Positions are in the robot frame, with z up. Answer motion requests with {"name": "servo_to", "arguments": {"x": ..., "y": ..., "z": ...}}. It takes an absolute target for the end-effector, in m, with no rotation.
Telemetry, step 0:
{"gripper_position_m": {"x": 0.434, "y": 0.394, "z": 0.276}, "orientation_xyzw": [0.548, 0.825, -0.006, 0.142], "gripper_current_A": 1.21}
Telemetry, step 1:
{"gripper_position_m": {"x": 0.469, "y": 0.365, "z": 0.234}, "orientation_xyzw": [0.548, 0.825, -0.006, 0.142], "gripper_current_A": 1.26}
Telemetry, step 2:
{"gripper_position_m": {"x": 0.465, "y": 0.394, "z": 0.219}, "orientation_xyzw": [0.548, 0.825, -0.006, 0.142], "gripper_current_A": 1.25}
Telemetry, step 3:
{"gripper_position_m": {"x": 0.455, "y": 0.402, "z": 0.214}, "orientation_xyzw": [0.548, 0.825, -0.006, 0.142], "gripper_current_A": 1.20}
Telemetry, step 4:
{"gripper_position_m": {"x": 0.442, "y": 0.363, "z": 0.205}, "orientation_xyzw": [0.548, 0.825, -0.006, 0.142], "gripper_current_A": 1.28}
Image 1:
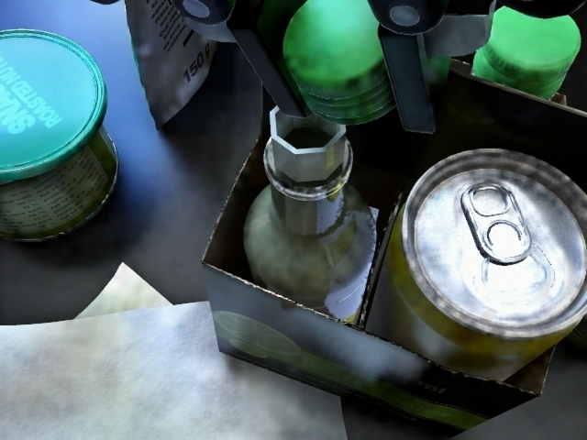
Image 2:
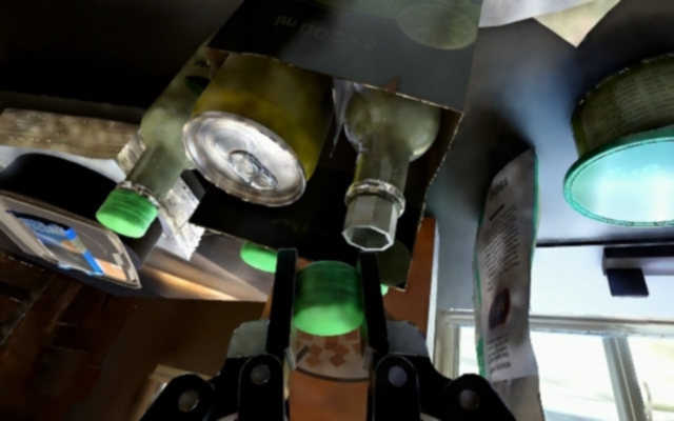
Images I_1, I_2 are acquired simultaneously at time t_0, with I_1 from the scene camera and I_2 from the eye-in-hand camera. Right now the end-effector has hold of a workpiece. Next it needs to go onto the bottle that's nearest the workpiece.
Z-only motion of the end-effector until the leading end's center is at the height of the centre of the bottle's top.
{"name": "servo_to", "arguments": {"x": 0.442, "y": 0.363, "z": 0.186}}
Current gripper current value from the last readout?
1.28 A
